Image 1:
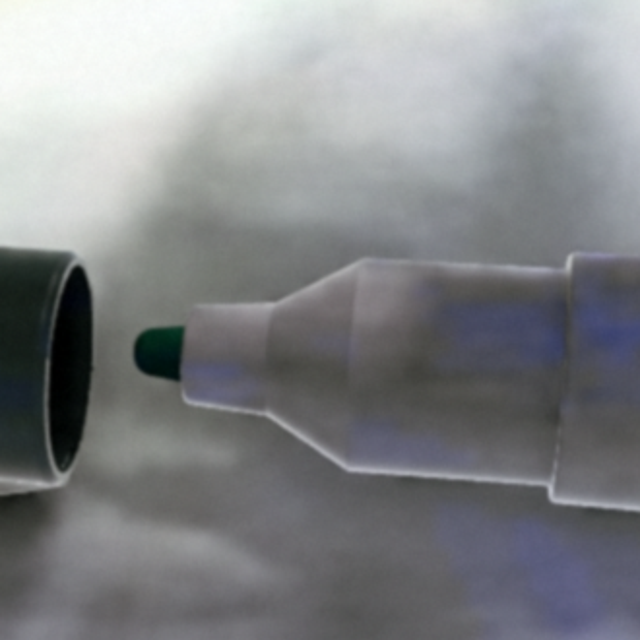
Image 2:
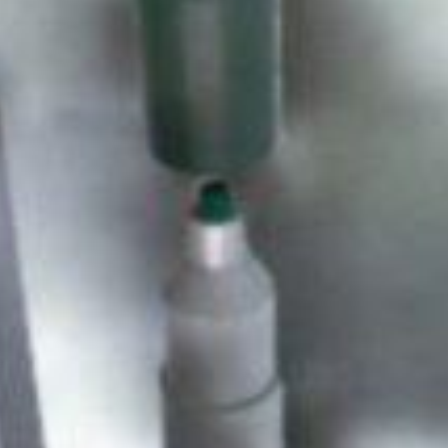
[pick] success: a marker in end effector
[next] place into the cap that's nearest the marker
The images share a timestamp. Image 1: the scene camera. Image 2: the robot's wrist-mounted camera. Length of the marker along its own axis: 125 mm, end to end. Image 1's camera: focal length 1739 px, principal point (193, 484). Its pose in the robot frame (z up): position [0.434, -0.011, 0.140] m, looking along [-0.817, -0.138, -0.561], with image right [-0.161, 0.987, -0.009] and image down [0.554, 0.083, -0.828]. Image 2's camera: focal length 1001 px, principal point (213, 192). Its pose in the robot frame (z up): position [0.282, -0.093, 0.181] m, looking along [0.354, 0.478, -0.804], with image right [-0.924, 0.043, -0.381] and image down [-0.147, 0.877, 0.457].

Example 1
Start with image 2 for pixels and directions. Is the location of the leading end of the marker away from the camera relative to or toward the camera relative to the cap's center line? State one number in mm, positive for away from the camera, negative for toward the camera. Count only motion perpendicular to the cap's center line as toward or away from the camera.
-1.7
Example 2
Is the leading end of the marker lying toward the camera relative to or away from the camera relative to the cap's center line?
toward
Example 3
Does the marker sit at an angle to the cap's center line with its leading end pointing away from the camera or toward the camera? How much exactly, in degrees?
away, 1.0°
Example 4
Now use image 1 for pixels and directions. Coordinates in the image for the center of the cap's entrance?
(71, 369)
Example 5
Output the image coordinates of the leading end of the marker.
(134, 350)
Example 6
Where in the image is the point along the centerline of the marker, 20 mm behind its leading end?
(412, 368)
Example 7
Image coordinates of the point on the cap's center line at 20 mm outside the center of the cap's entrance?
(346, 391)
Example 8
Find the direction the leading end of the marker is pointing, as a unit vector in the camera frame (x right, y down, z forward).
[-0.98, -0.08, 0.16]
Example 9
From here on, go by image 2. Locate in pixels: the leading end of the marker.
(214, 183)
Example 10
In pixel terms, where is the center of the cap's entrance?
(213, 144)
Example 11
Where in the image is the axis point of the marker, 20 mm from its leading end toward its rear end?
(217, 312)
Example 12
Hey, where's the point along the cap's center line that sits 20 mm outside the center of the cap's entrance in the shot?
(220, 276)
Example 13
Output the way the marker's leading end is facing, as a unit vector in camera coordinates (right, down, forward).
[-0.02, -0.88, -0.47]
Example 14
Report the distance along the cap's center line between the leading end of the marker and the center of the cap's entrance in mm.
4.6 mm
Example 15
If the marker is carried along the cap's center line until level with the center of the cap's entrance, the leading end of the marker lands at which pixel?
(212, 151)
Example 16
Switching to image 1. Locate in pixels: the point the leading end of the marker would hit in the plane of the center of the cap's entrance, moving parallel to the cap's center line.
(72, 345)
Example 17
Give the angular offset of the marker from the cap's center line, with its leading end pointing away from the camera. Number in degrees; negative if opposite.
1.3
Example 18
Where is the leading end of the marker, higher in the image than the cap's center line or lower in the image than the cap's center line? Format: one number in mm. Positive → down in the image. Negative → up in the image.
-1.7
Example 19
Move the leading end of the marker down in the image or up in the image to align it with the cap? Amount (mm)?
down, 1.7 mm
